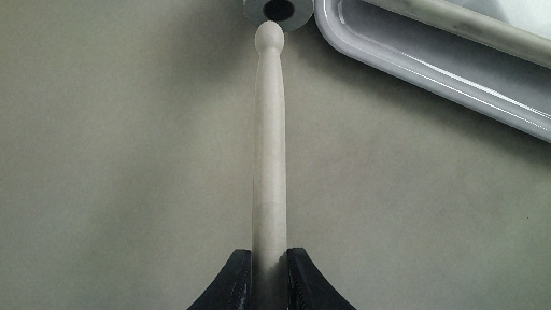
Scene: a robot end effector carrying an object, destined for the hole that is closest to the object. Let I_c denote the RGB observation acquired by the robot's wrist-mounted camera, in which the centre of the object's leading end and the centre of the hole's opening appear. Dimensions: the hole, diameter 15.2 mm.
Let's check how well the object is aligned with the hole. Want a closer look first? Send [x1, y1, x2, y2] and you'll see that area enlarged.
[210, 0, 340, 130]
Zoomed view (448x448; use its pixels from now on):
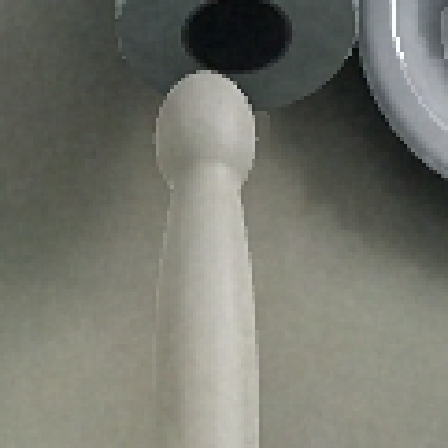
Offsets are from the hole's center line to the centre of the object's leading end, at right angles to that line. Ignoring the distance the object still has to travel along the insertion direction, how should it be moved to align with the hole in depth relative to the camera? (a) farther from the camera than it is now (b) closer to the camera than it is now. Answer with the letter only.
a
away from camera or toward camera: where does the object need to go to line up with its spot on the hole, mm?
away from camera, 3.1 mm
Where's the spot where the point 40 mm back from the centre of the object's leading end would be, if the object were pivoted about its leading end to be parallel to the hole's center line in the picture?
(206,334)
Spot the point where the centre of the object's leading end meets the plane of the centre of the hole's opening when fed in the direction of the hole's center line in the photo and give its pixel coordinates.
(205,21)
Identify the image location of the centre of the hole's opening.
(237,36)
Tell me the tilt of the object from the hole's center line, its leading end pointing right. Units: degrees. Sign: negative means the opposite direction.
0
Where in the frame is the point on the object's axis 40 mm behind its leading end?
(205,333)
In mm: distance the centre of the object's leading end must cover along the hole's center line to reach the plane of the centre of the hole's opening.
10.4 mm
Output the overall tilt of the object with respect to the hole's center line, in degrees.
1 deg
